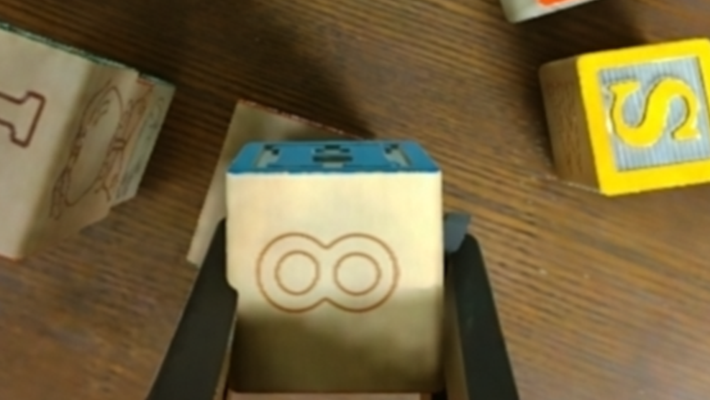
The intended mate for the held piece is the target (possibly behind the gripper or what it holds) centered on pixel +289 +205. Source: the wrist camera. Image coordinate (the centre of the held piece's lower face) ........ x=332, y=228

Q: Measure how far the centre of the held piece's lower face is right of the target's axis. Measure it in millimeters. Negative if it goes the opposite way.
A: +7.5
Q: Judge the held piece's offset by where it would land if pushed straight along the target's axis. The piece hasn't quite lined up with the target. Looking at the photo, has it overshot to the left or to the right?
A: It has overshot to the right.
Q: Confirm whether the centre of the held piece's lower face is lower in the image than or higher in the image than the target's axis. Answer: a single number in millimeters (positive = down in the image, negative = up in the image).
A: +3.5
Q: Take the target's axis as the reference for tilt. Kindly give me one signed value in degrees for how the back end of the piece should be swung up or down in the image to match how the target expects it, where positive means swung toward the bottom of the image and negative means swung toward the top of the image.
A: -6.0°
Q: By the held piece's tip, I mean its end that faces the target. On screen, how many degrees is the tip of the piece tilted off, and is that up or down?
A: 6.0°, up
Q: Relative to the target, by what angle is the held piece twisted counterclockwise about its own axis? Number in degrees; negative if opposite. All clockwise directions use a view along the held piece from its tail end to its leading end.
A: +18.2
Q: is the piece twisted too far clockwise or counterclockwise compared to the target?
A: counterclockwise
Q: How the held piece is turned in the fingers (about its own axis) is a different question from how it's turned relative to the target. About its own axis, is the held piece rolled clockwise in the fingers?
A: no
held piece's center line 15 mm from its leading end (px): x=333, y=252
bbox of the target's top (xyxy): [184, 99, 393, 317]
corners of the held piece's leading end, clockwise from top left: x=246, y=142, x=416, y=140, x=419, y=315, x=248, y=316
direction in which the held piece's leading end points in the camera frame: [0.03, 0.04, 1.00]
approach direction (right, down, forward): [0.02, 0.14, 0.99]
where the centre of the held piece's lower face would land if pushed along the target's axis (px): x=332, y=226
